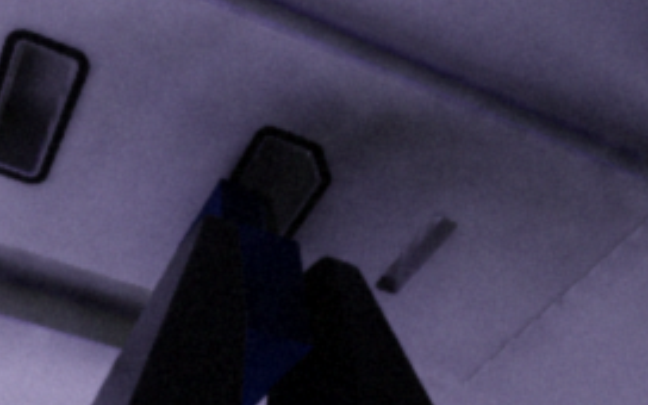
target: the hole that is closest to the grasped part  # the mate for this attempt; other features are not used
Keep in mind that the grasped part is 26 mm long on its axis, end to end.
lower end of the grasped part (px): (221, 223)
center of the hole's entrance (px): (268, 198)
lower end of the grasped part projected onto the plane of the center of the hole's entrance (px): (220, 218)
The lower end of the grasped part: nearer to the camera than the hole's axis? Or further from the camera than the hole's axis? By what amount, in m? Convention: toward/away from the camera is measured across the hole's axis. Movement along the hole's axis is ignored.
further, 0.003 m
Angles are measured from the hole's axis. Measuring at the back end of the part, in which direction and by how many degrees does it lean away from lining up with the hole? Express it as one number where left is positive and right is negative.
+3°
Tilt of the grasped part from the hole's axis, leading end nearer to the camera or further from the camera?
nearer
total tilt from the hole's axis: 7 degrees
